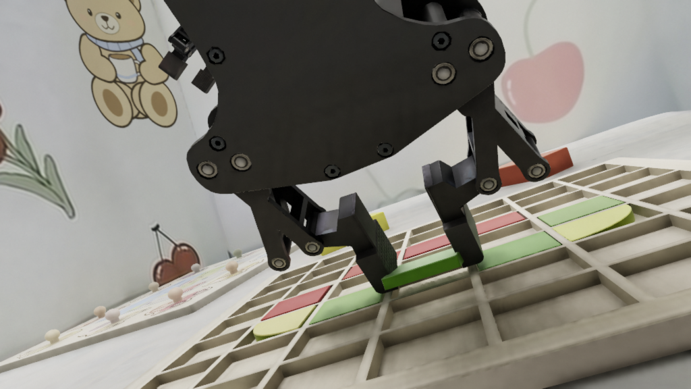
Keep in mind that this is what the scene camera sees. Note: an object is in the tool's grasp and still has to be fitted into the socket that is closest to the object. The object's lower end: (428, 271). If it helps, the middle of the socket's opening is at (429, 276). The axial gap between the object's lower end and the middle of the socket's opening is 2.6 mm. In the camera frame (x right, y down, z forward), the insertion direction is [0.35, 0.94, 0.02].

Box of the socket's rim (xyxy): [389, 256, 469, 299]
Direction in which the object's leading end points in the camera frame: [0.34, 0.94, -0.07]

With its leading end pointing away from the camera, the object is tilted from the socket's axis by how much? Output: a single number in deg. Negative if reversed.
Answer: -6

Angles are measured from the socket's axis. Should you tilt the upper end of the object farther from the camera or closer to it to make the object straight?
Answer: closer

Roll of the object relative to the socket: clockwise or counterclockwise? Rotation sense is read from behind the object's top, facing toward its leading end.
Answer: Clockwise

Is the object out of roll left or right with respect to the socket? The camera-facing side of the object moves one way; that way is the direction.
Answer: Left

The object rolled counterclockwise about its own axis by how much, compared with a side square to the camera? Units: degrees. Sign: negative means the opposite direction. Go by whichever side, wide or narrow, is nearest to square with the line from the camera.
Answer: -12
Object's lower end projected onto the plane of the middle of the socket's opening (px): (430, 278)
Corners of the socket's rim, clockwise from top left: (396, 279), (465, 256), (469, 274), (389, 299)

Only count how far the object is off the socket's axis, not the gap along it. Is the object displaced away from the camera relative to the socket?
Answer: No

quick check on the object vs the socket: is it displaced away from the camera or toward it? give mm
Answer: toward the camera, 3.1 mm
